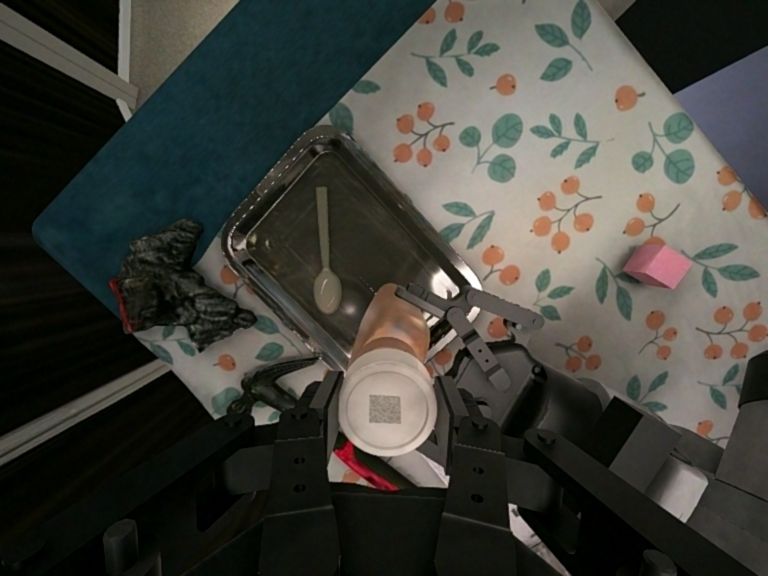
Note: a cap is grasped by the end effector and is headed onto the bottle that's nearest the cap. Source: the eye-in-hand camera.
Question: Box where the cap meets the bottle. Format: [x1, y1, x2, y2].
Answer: [300, 300, 450, 450]
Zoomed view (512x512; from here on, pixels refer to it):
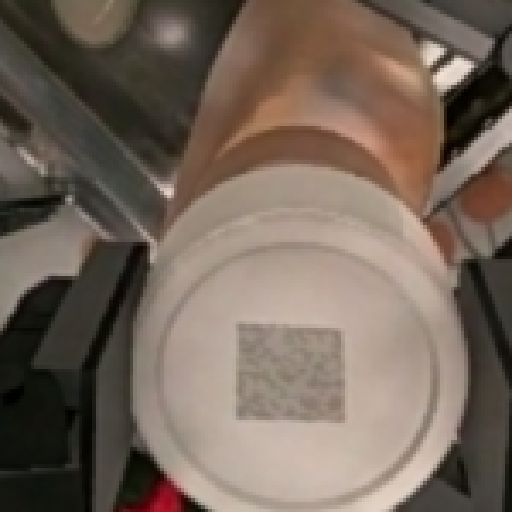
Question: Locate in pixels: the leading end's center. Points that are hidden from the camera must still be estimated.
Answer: (298, 314)
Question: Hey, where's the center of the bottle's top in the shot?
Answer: (298, 278)
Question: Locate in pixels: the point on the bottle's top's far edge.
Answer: (298, 395)
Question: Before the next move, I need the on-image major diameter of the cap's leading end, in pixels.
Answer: 311 px
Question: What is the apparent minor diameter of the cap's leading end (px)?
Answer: 294 px
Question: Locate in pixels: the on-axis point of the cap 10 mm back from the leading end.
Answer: (297, 348)
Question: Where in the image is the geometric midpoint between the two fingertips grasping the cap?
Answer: (301, 340)
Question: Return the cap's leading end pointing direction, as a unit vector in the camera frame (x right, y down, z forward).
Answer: [0.02, -0.13, 0.99]
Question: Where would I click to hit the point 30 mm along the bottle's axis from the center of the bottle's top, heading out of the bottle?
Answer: (298, 373)
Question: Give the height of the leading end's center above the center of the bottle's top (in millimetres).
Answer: 20.0 mm
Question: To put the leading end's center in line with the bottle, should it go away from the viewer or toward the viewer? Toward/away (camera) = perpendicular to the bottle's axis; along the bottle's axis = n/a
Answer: Away
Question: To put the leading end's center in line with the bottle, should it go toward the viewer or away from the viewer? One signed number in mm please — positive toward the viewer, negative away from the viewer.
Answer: -3.2
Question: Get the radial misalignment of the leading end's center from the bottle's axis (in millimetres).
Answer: 3.2 mm
